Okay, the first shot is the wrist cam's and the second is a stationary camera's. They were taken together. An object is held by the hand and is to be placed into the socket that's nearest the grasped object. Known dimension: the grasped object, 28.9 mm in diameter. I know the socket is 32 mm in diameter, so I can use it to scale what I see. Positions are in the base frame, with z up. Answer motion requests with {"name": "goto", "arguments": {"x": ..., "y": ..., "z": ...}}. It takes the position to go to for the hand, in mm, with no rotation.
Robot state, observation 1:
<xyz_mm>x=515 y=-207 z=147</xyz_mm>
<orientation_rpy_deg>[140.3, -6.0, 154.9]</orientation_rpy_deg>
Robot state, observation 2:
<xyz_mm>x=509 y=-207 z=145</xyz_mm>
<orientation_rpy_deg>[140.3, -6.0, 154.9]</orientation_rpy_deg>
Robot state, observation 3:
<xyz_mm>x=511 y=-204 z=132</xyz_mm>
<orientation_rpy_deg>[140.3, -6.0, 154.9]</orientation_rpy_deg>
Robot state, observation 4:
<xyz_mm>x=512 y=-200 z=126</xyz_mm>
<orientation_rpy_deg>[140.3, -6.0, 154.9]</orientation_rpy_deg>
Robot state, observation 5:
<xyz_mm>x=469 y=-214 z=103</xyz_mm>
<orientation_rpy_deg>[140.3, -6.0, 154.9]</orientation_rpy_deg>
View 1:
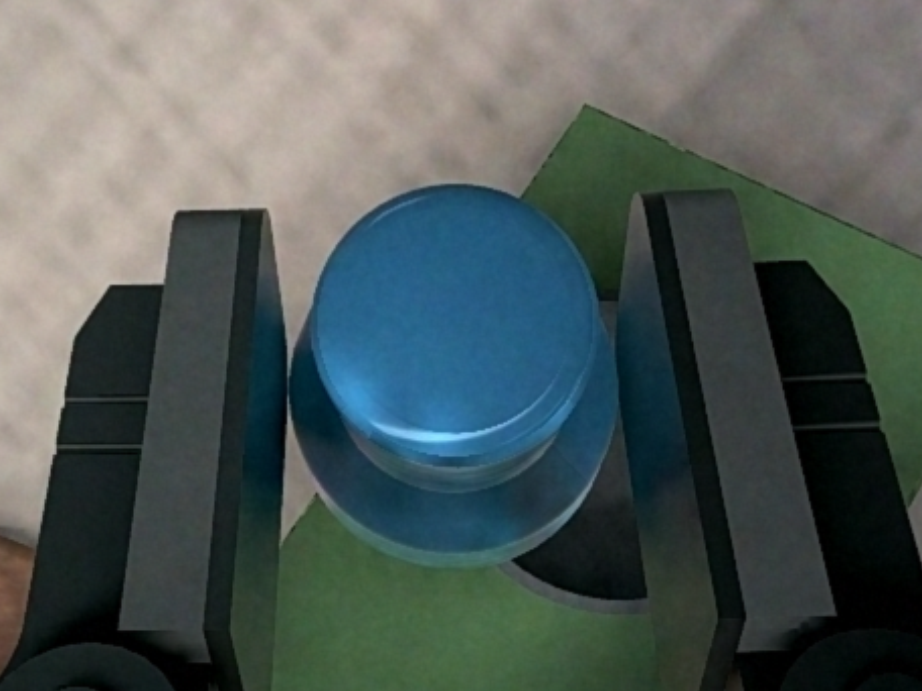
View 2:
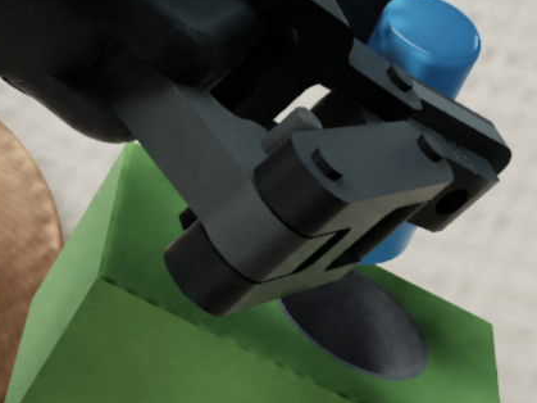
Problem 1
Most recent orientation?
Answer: [140.3, -6.0, 154.9]
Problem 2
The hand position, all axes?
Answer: x=469 y=-214 z=103
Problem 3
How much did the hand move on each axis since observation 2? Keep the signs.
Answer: x=-40 y=-7 z=-42
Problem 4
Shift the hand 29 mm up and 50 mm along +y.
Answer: {"name": "goto", "arguments": {"x": 469, "y": -164, "z": 132}}
